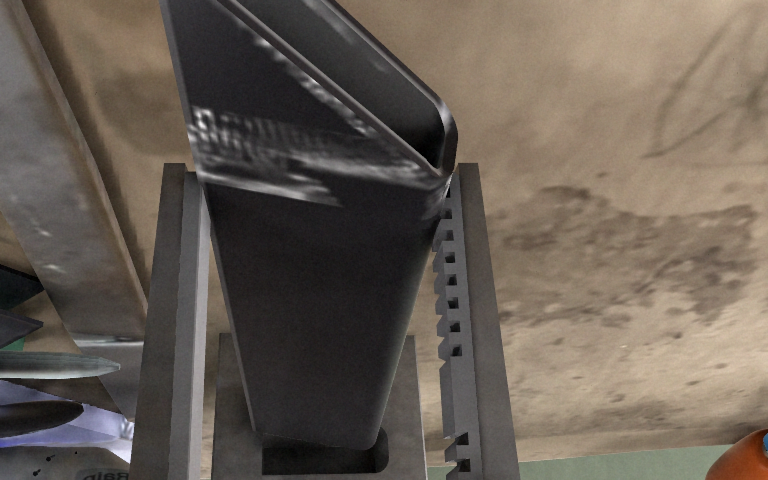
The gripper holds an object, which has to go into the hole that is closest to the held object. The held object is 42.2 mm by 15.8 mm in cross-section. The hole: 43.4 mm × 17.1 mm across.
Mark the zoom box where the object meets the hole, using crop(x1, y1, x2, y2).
crop(160, 140, 500, 480)
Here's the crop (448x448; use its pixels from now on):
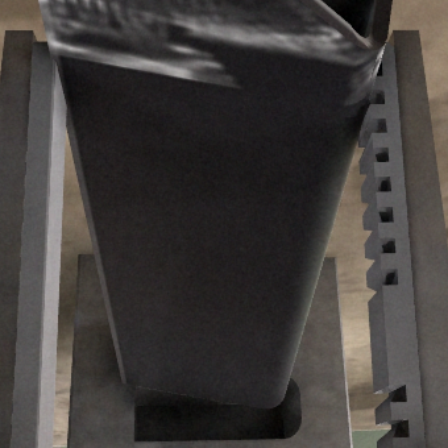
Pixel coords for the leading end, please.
(208, 368)
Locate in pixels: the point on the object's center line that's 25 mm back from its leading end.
(209, 337)
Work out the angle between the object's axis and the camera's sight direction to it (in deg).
17
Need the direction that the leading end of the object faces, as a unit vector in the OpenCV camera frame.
[-0.09, 0.51, 0.86]
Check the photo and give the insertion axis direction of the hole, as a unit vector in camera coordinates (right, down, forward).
[-0.16, 0.51, 0.84]
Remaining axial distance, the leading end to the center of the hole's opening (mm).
2 mm
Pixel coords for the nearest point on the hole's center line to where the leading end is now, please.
(220, 404)
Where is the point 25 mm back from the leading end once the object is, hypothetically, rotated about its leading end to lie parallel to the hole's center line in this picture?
(217, 336)
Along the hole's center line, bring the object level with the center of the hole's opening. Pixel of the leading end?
(207, 371)
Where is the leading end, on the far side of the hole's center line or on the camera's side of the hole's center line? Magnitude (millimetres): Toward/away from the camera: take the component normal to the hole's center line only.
8 mm to the far side
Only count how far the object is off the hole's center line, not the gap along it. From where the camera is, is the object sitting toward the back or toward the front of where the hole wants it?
back
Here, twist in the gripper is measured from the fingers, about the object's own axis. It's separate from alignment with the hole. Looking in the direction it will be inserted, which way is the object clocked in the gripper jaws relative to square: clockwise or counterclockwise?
Clockwise
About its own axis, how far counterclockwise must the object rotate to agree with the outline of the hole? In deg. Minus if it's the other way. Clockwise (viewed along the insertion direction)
12
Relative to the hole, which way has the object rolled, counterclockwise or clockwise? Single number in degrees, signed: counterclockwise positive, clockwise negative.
-12
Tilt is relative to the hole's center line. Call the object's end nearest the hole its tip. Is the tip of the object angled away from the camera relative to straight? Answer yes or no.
yes
